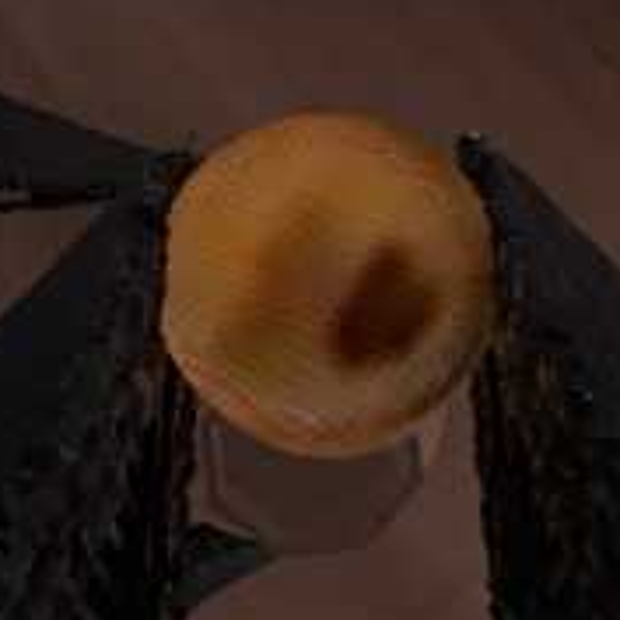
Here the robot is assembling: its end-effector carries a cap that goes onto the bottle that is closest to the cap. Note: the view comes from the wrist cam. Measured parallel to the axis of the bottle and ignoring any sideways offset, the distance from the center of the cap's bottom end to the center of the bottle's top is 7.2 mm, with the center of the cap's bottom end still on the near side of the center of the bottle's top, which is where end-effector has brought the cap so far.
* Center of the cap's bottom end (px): [331, 313]
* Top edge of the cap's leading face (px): [331, 179]
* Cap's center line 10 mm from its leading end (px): [328, 292]
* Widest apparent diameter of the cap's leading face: 295 px
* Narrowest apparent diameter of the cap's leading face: 277 px
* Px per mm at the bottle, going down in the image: 8.2
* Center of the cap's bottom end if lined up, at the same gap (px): [316, 467]
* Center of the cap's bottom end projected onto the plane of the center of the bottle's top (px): [325, 312]

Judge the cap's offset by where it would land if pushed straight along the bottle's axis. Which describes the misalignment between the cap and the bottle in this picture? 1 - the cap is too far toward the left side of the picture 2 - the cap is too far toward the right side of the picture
2

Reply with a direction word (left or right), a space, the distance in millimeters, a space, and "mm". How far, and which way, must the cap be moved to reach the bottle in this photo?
left 2 mm

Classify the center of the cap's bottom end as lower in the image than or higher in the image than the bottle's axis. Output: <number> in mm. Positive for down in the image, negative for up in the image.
-17

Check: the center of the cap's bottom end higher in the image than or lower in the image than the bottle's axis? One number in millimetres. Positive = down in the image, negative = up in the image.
-17

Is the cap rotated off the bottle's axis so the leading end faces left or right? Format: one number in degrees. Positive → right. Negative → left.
6.2

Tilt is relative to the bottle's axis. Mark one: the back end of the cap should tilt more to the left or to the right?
right

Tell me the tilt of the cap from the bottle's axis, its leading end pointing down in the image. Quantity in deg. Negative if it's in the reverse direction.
14.2

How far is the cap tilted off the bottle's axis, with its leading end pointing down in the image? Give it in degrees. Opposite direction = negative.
14.2
